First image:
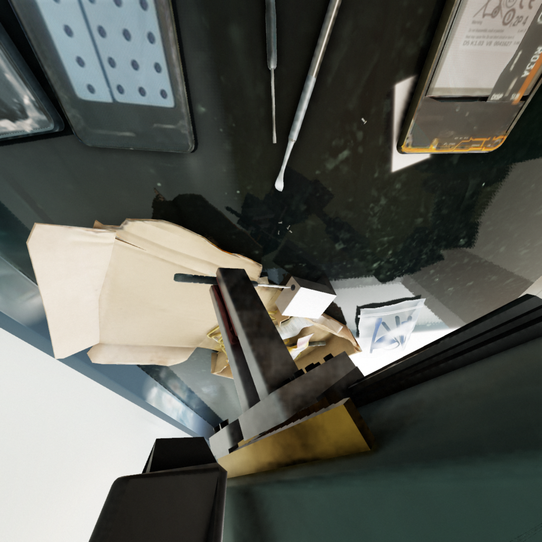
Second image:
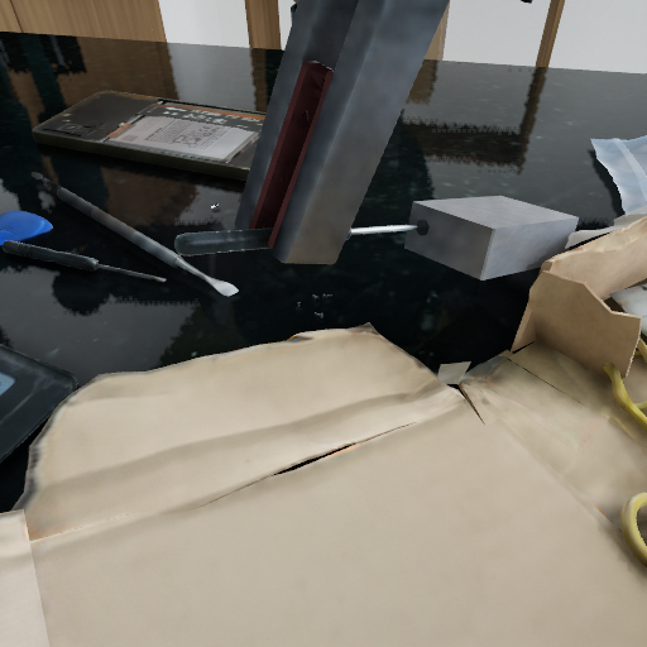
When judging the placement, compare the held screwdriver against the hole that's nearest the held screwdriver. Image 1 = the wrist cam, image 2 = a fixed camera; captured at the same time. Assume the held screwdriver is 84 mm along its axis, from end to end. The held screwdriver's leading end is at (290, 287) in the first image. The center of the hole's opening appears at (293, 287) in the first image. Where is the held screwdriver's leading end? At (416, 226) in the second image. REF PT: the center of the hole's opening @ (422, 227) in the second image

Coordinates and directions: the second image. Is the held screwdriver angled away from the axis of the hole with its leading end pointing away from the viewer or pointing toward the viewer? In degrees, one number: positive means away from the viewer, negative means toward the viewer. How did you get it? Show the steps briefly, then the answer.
If it were straight, the held screwdriver would be seen about 41° from end-on
It's seen about 36° from end-on
Its tail end leans 41 - 36 = 5° toward the viewer, so its leading end points away from the viewer
Answer: 5
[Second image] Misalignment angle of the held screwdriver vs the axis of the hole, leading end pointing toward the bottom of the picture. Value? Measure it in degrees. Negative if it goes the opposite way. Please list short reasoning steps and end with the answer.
Leading end at (416, 226)
50 mm back along its center line: (299, 236)
If it were straight, that would be at (287, 241)
The difference has a component of 3.6 px toward the top of the picture
At about 3.98 px/mm, that's 3.6 / 3.98 = 0.9 mm
Its tail end leans asin(0.9 / 50) = 1° that way, so its leading end points toward the bottom of the picture
Answer: 1
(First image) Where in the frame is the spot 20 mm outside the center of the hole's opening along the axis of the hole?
(274, 283)
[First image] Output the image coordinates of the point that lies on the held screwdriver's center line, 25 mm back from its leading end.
(265, 285)
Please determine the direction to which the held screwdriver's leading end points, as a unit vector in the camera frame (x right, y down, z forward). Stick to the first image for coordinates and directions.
[0.82, 0.12, 0.56]
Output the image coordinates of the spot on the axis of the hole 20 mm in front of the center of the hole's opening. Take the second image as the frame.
(377, 232)
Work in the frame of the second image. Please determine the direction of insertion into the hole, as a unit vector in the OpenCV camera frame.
[0.78, -0.18, 0.60]
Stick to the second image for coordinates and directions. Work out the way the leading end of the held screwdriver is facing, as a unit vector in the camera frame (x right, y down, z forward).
[0.71, -0.17, 0.68]
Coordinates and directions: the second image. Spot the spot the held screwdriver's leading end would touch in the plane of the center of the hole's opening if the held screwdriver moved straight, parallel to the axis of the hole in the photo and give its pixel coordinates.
(422, 226)
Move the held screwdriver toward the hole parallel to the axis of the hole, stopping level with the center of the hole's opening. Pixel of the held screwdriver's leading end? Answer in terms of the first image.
(293, 288)
